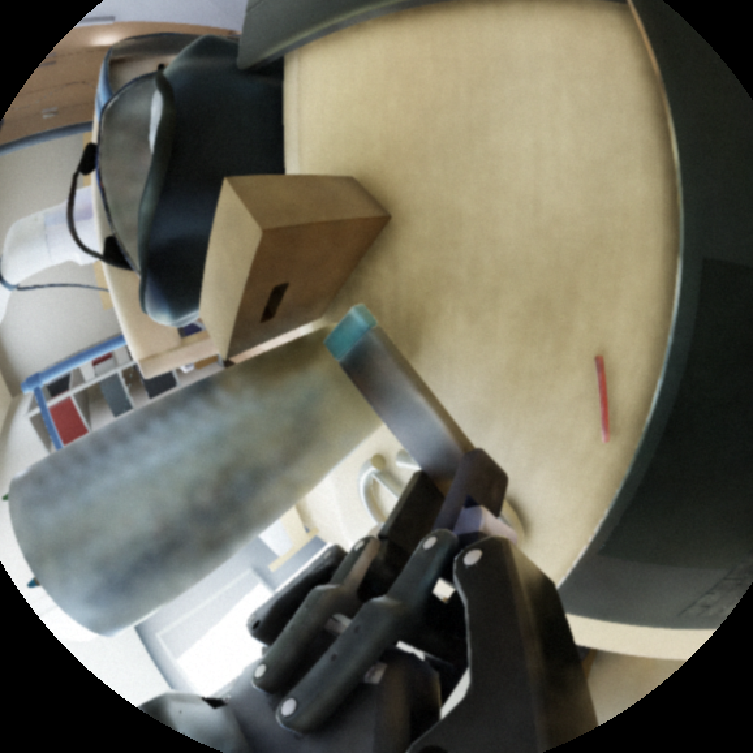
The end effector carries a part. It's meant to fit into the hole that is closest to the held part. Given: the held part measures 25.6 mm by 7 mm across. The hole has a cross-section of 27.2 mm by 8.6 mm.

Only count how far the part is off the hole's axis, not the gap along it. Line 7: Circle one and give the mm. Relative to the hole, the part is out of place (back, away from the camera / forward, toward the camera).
Forward, toward the camera, 7.2 mm
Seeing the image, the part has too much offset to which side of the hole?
The right
